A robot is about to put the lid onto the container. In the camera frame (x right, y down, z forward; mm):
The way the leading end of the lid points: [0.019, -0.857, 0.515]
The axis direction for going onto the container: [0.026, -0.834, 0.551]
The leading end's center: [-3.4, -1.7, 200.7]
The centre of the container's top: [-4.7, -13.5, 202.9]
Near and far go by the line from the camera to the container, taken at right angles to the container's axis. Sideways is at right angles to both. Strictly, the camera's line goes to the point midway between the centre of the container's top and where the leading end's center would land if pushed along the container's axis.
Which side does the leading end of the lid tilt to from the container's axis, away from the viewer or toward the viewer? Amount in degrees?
toward, 2°
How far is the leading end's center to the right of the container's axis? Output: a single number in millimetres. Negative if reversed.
+2
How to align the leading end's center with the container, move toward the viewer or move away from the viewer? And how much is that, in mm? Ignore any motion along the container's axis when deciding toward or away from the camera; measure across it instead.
toward, 5 mm
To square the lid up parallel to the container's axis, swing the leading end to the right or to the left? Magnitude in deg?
0°
